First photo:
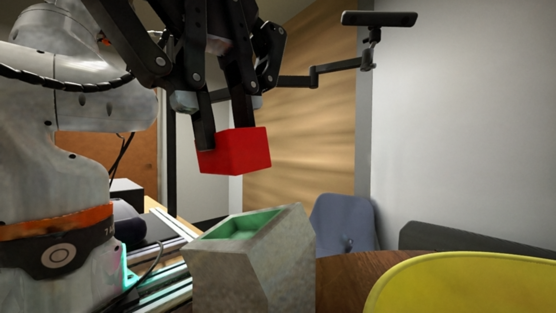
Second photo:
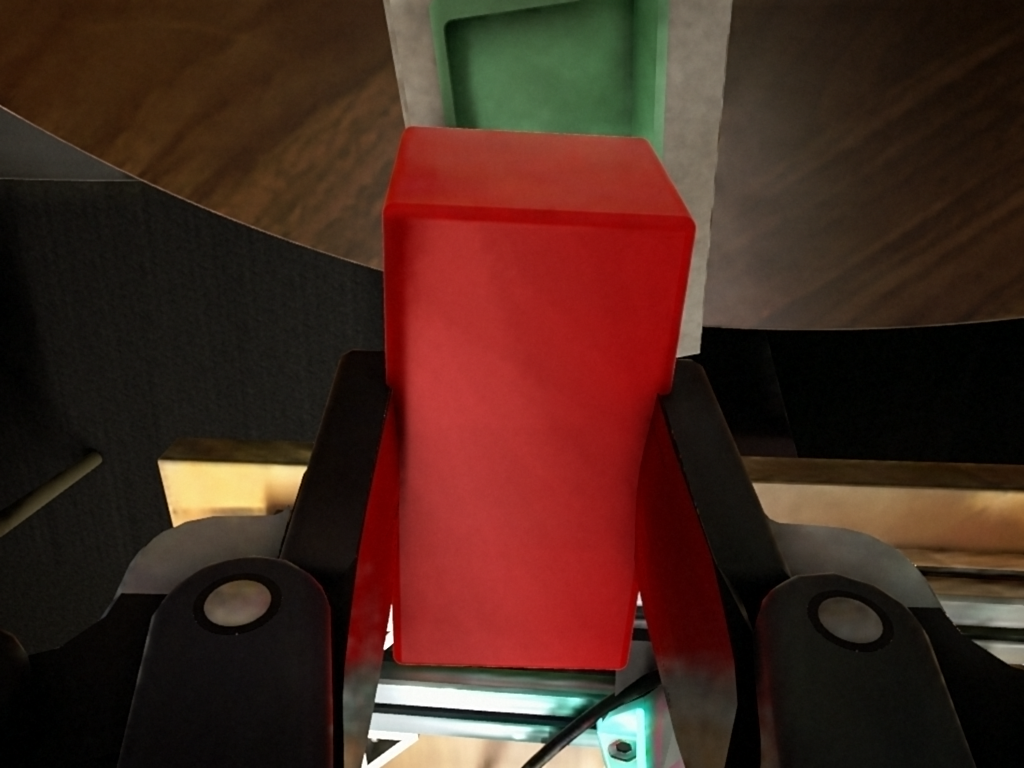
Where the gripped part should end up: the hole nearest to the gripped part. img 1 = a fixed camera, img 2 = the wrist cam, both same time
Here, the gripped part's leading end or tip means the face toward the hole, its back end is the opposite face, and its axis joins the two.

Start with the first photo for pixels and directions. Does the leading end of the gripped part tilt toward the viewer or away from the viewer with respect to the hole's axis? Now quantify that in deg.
7.8° away

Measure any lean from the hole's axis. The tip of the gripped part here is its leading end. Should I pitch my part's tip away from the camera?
No.

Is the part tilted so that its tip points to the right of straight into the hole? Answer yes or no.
no

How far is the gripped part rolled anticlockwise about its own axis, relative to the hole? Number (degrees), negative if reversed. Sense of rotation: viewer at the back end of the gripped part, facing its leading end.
-8.6

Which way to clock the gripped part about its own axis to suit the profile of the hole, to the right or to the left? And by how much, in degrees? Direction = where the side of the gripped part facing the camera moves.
8.6° right

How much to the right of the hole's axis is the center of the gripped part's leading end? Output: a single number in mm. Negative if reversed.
+12.6

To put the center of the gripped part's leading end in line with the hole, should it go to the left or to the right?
Left

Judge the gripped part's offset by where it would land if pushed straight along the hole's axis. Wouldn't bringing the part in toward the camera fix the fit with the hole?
Yes

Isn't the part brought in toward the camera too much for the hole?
No
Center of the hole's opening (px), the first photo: x=238, y=225
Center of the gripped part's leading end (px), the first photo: x=233, y=170
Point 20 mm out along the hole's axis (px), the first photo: x=226, y=199
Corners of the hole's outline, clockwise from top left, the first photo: x=200, y=239, x=232, y=217, x=281, y=209, x=248, y=237
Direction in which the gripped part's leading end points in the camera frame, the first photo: [0.14, 0.99, 0.07]
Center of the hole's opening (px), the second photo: x=560, y=190
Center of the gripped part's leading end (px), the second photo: x=515, y=351
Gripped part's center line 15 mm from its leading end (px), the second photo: x=518, y=410
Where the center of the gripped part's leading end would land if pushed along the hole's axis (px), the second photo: x=472, y=202
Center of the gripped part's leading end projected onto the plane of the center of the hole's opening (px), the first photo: x=253, y=214
